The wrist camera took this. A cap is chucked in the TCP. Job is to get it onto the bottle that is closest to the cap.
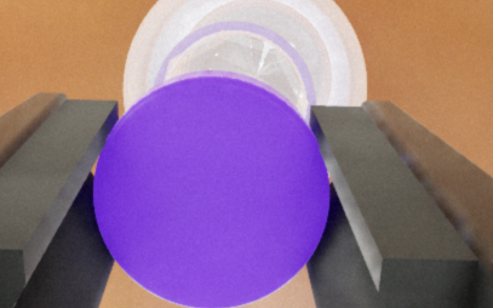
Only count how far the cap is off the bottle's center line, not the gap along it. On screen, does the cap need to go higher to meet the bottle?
Yes

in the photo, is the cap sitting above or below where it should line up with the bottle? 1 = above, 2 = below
2

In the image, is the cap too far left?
Yes

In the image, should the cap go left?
No

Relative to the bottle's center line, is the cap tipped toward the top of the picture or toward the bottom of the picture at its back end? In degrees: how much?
0 degrees

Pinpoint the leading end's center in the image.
[212, 183]

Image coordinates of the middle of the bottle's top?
[230, 110]

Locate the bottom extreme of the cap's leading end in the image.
[213, 289]

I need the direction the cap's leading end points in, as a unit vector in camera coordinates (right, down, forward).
[0.00, -0.26, 0.97]

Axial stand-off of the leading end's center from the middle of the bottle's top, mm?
Unclear when looking along the axis: roughly 13 to 27 mm. A look from the side would help.

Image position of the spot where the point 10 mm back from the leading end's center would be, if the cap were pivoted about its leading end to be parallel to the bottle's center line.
[207, 196]

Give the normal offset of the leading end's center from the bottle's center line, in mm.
9.0
